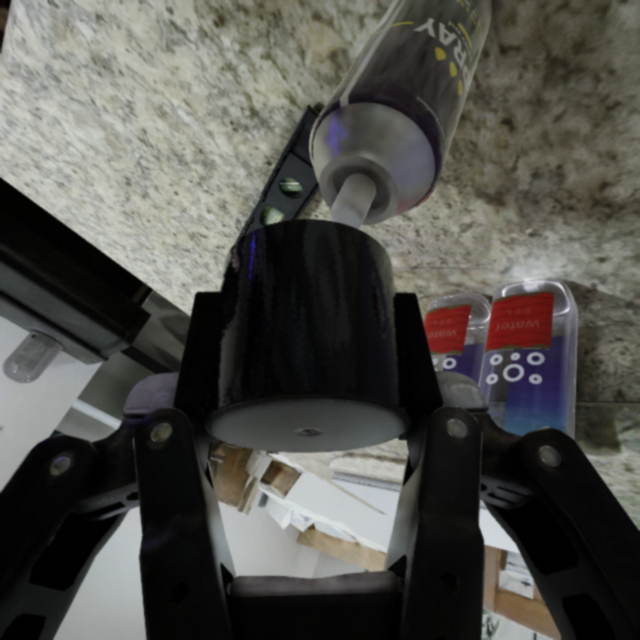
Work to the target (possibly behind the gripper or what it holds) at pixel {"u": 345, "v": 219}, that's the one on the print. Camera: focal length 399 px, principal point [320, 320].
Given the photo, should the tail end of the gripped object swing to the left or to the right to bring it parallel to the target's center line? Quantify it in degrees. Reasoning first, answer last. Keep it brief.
Leading end at [308, 278]
30 mm back along its center line: [308, 367]
If it were straight, that would be at [269, 360]
The difference has a component of 38.6 px to the right
At about 3.65 px/mm, that's 38.6 / 3.65 = 10.6 mm
Its tail end leans asin(10.6 / 30) = 21° that way, so its leading end points to the left
Answer: left, 21°
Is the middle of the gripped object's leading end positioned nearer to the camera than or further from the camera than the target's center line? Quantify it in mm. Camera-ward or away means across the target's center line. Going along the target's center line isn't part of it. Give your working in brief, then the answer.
Leading end at [308, 278], target at [345, 219]
Gap along the axis ≈ 28.0 mm
Pushed straight on, it lands at [337, 218]
Its miss has a component of 2.9 px further from the camera
Scale that way ≈ 2.07 px/mm
Offset = 2.9 / 2.07 = 1.4 mm
Answer: further, 1.4 mm
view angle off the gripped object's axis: 54°
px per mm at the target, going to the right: 2.9
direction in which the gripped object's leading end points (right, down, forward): [-0.02, -0.86, 0.50]
